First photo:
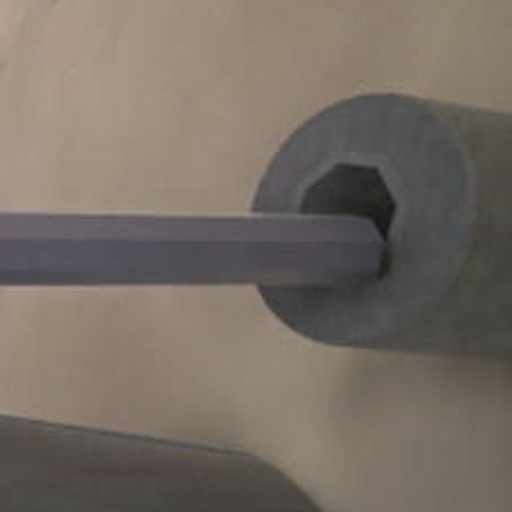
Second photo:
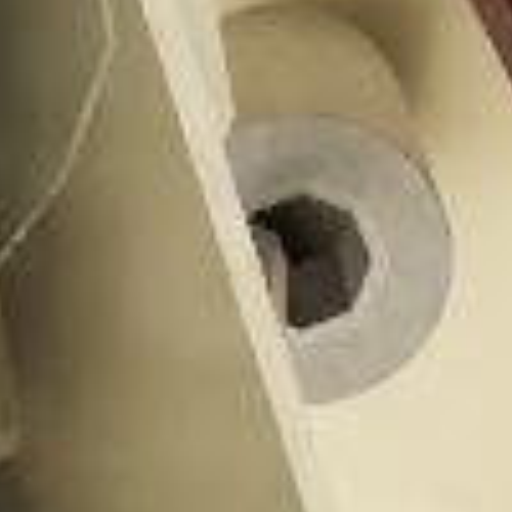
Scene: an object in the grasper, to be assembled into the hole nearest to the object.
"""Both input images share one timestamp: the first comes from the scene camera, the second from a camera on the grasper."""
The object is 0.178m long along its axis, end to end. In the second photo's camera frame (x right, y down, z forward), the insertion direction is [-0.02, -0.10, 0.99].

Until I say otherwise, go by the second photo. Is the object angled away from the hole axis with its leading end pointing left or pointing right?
right
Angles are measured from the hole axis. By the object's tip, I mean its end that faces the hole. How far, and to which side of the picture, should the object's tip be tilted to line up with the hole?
4° to the left
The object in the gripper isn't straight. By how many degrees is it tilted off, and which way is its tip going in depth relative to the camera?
5°, tip away from the camera
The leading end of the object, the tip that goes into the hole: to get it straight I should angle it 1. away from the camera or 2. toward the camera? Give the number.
2
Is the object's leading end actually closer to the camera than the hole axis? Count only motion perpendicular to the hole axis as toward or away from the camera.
yes
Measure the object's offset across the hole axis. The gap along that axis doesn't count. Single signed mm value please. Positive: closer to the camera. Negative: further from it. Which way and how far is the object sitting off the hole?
1.5
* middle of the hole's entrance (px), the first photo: [341, 219]
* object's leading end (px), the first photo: [357, 249]
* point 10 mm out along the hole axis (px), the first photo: [259, 208]
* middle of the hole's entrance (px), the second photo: [302, 261]
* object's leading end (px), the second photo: [247, 260]
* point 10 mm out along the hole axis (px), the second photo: [310, 299]
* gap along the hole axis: 1.4 mm
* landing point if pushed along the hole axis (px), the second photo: [246, 255]
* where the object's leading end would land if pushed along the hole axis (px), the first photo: [369, 251]
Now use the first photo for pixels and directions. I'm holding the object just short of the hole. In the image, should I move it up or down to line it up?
up
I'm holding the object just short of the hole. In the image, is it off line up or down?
down
